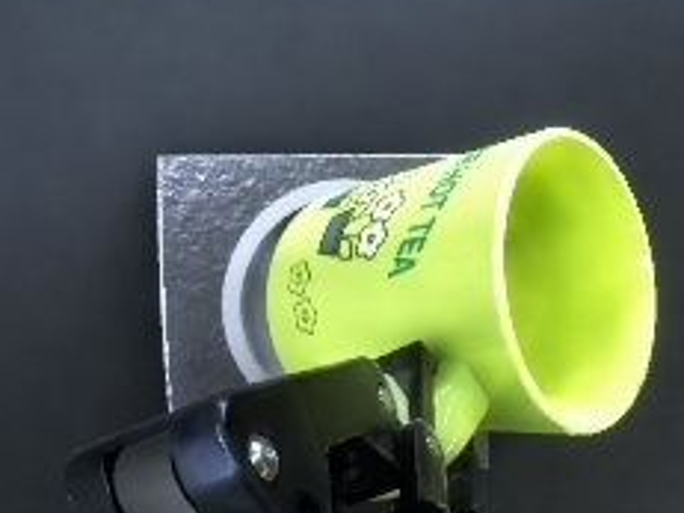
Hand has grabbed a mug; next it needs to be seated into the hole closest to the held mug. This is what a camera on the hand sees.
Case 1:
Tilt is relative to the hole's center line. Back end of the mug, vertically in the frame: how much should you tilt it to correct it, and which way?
13°, down
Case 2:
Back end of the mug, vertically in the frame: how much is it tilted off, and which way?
13°, up
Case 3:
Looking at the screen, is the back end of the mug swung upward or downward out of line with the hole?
upward
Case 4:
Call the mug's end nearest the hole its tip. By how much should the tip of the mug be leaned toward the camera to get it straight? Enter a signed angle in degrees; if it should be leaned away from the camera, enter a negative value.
-23°
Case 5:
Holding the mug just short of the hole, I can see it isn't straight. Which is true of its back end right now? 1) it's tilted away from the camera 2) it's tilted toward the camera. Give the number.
1
